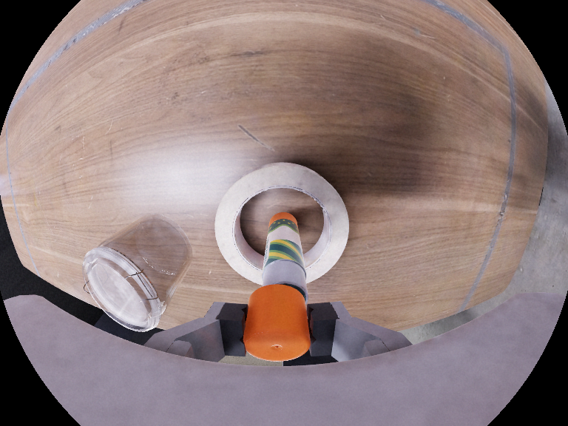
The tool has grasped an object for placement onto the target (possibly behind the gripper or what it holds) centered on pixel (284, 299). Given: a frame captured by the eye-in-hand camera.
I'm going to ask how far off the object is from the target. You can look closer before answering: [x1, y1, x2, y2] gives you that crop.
[250, 250, 370, 370]
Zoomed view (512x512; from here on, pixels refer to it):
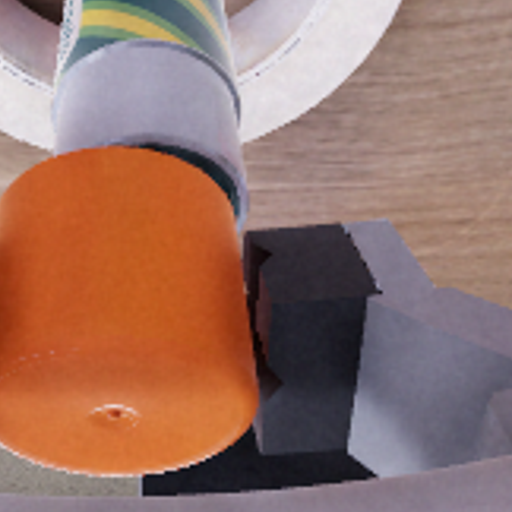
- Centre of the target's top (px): [148, 212]
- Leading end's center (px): [114, 233]
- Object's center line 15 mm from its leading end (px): [114, 341]
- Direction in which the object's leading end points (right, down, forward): [-0.02, -0.37, 0.93]
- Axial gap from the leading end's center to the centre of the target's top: 8.2 mm
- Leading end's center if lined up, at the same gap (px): [149, 260]
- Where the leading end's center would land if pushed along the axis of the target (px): [115, 184]
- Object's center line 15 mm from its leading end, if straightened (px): [112, 338]
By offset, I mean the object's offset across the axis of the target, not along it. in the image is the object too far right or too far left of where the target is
too far left
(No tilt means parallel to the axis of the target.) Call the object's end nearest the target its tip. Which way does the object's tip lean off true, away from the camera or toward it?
Toward
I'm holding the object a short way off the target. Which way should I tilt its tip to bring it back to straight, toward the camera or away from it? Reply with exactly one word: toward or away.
away
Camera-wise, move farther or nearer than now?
Farther
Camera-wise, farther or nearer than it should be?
Nearer
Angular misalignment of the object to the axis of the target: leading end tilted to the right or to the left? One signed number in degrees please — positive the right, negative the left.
-1
